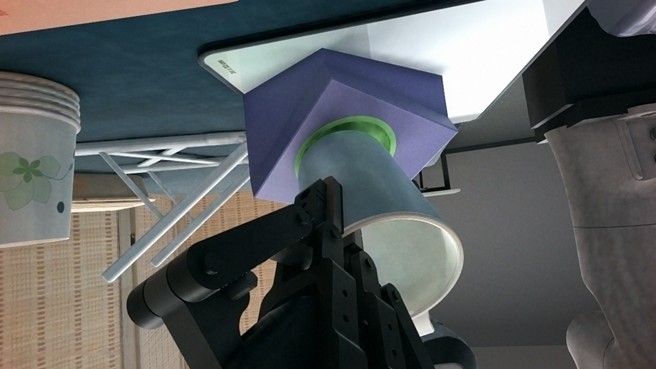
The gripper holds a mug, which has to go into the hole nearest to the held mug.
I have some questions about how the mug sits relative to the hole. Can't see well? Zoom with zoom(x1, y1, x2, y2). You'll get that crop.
zoom(160, 19, 510, 369)
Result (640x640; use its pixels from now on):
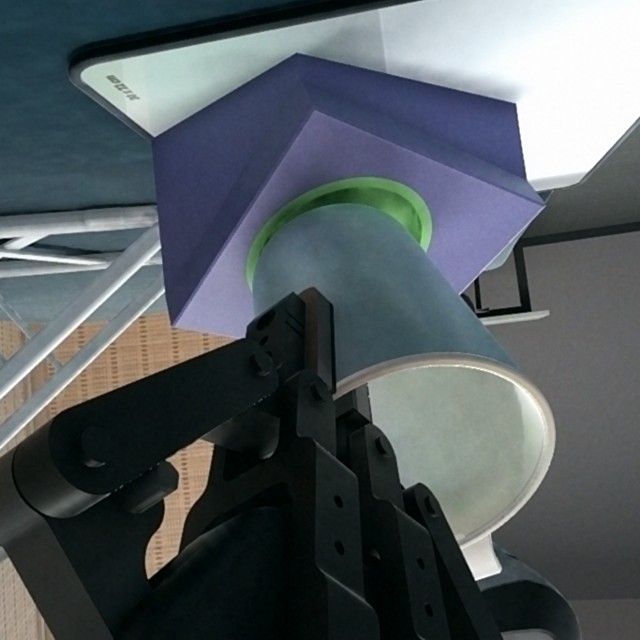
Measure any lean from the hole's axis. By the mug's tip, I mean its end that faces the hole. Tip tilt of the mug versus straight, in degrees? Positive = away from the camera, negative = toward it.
+17°
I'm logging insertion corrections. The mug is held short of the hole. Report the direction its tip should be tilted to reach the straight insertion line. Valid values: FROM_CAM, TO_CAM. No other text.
TO_CAM
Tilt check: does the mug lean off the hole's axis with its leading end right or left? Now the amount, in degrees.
right, 1 deg
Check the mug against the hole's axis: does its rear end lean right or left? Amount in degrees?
left, 1 deg
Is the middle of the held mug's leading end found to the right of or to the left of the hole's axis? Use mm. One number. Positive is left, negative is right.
5.2
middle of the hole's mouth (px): [341, 255]
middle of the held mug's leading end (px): [336, 279]
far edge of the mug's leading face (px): [362, 339]
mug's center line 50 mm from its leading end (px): [367, 359]
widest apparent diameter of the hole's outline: 173 px
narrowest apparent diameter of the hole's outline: 114 px
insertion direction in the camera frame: [-0.27, -0.73, 0.63]
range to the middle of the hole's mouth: 26.2 cm
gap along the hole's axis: 10.2 mm
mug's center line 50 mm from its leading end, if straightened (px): [381, 384]
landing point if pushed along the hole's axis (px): [328, 261]
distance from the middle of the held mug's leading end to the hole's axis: 5.2 mm
